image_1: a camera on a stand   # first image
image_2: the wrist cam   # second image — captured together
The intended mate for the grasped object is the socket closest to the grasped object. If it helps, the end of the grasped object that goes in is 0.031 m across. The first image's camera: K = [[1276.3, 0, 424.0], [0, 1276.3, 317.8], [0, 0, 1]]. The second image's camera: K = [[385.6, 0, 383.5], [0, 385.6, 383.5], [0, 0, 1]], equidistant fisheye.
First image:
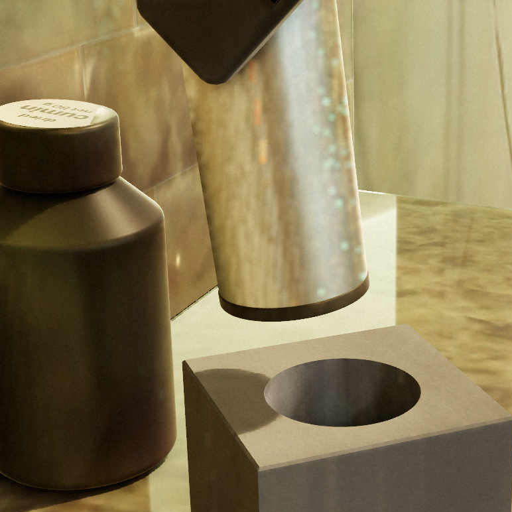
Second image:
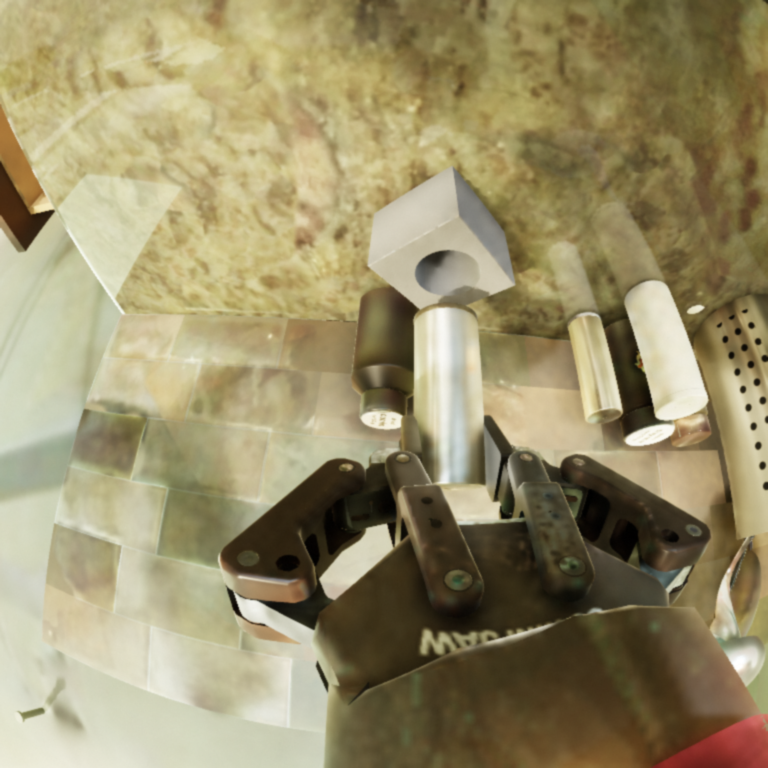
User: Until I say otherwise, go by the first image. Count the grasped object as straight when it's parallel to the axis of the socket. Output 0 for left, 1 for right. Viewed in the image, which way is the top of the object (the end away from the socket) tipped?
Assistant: 0
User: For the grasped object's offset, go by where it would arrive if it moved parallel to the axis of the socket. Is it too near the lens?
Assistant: No
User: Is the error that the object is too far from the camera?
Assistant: Yes
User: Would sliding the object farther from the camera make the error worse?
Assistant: Yes
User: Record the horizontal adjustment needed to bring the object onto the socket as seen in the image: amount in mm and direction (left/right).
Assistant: 10 mm right
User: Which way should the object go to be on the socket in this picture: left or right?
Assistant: right
